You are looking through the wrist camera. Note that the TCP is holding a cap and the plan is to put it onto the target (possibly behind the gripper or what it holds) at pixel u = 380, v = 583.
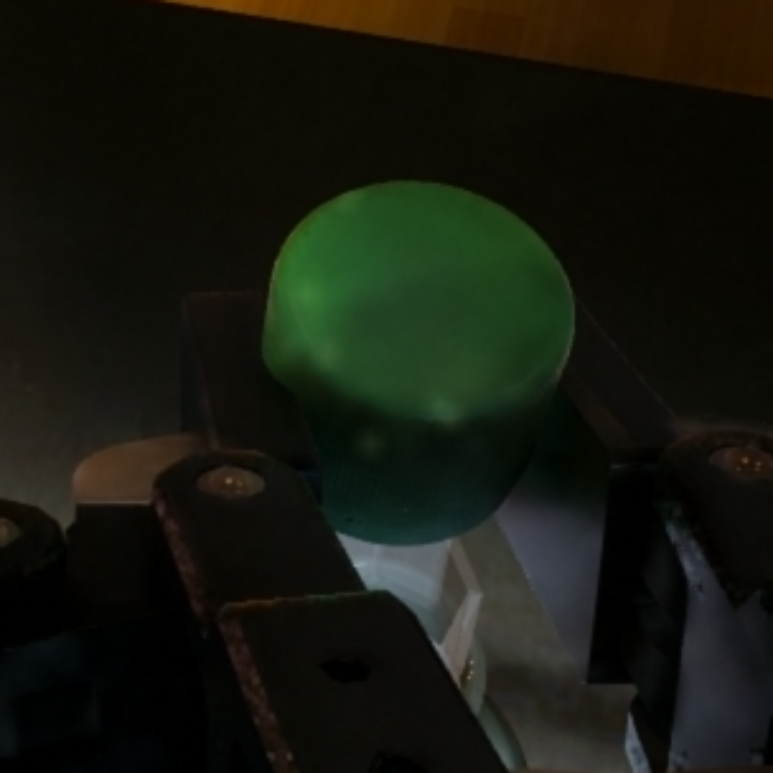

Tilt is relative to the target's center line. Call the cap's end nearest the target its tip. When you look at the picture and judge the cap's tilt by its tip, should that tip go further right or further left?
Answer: The tip should go further right.
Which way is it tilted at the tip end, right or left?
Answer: left
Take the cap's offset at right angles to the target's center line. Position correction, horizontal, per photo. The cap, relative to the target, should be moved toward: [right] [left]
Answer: Right
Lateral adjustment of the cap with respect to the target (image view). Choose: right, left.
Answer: Right
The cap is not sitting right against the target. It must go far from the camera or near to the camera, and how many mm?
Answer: Near to the camera, by 3 mm.
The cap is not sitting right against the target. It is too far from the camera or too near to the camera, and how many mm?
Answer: Too far from the camera, by 3 mm.
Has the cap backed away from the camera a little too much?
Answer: Yes
